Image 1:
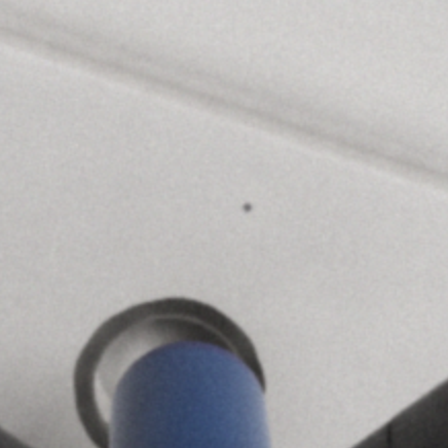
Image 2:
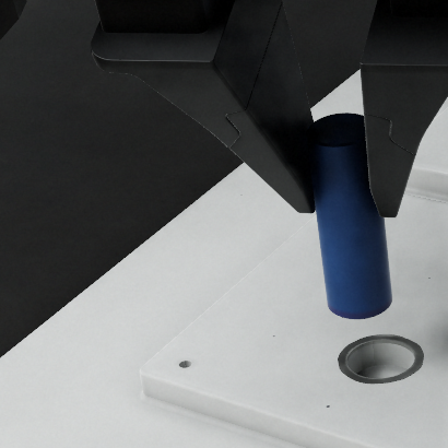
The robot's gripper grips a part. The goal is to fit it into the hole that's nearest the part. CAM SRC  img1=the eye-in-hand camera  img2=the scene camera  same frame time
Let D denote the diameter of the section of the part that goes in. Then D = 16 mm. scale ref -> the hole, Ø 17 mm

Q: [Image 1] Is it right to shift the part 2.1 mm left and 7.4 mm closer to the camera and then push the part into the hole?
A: No. That move goes the wrong way. Move the part 2.1 mm left and 7.4 mm farther from the camera. Then guide it straight in.
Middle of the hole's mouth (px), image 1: [168, 387]
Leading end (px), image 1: [188, 411]
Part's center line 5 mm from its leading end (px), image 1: [189, 432]
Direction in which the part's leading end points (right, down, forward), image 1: [-0.03, -0.24, 0.97]
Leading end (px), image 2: [359, 302]
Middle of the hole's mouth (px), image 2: [380, 359]
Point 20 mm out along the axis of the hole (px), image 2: [374, 293]
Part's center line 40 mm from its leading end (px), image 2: [345, 162]
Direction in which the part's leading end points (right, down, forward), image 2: [0.18, 0.84, 0.52]
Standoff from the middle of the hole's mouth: 22.1 mm
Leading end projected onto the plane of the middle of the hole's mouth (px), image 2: [367, 375]
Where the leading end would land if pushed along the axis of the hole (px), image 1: [186, 327]

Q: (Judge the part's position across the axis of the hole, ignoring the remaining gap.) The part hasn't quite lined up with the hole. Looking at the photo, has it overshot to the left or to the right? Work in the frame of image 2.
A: It has overshot to the left.
